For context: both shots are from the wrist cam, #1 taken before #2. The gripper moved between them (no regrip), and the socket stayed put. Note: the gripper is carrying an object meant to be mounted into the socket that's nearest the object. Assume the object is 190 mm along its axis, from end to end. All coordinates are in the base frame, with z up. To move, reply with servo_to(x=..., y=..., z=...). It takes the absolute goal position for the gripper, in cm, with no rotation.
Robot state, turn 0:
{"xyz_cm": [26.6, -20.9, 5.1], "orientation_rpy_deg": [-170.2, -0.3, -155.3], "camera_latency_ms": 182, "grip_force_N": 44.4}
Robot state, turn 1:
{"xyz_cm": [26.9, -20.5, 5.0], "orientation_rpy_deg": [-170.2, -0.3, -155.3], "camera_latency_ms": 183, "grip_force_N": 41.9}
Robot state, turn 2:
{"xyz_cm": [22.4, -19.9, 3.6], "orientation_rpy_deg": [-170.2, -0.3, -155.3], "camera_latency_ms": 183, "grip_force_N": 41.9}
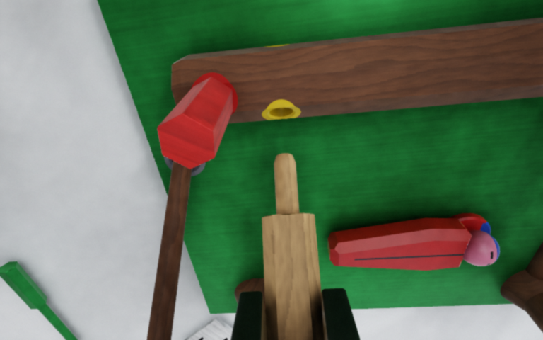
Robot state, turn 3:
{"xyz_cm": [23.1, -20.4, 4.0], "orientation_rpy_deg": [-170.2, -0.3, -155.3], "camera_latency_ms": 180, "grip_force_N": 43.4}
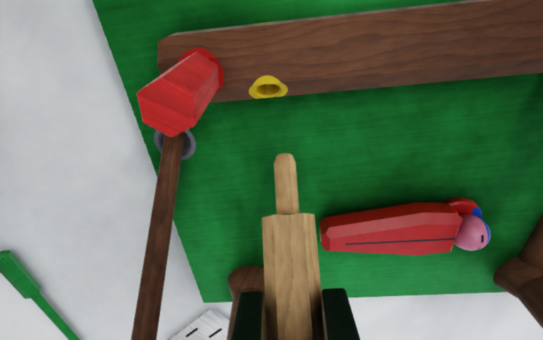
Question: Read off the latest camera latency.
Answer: 180 ms
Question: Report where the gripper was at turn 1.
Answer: [26.9, -20.5, 5.0]
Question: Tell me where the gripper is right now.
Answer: [23.1, -20.4, 4.0]
